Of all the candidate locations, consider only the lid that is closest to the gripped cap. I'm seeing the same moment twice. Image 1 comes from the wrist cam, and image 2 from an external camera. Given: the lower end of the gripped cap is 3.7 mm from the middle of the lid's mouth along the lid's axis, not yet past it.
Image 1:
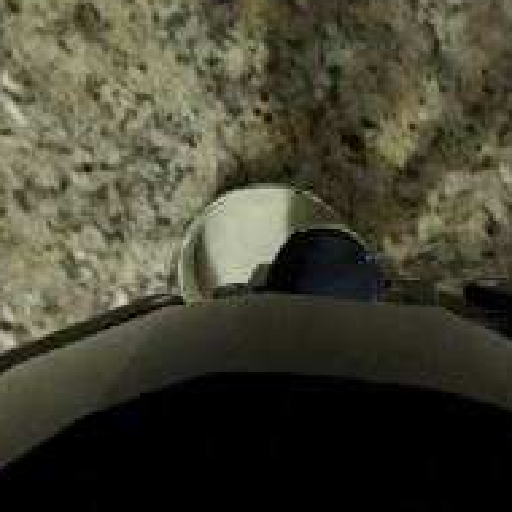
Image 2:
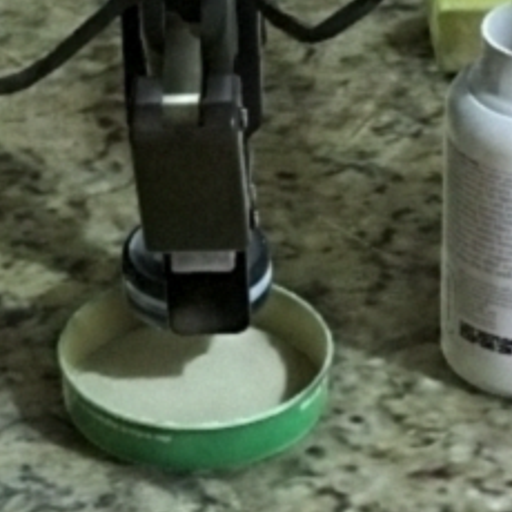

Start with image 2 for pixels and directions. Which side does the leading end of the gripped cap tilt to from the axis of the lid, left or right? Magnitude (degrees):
Right, 1.5°
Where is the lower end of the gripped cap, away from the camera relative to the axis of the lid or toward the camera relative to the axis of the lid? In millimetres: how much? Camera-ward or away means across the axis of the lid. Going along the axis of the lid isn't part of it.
Away, 22.3 mm
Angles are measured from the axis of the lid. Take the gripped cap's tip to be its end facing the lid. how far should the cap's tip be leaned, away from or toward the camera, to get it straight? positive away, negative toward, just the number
-4.0°
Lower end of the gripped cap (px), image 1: (324, 272)
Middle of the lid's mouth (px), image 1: (269, 274)
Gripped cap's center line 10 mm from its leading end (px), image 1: (323, 279)
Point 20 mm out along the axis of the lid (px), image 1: (264, 290)
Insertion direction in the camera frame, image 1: [-0.02, -0.16, 0.99]
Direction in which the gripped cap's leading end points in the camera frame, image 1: [0.05, -0.14, 0.99]
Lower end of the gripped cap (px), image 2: (197, 289)
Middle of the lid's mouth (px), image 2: (195, 346)
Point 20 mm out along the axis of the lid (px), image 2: (194, 284)
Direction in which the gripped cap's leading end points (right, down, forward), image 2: [-0.01, 0.78, 0.63]
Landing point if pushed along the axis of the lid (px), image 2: (198, 300)
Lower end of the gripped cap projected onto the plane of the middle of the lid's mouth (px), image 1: (323, 269)
